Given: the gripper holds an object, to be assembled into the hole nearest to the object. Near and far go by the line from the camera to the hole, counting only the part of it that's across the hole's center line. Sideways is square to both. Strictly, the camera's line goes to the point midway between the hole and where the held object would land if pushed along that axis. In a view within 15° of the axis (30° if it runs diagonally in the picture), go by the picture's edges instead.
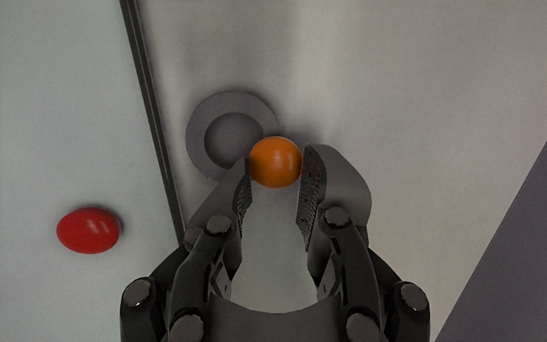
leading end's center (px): (275, 160)
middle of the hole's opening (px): (235, 142)
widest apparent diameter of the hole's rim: 62 px
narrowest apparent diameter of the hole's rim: 58 px
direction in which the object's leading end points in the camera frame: [0.00, -0.41, 0.91]
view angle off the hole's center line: 19°
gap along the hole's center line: 6.2 mm
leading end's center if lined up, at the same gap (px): (236, 146)
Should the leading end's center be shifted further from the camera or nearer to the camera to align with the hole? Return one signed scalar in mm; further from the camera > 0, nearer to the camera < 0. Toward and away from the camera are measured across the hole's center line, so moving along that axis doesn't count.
-16.8
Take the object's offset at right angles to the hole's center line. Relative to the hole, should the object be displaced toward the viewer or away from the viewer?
Toward the viewer
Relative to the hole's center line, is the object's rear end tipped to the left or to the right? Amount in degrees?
12° left
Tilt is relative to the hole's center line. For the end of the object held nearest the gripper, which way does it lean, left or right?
left
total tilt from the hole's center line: 13°
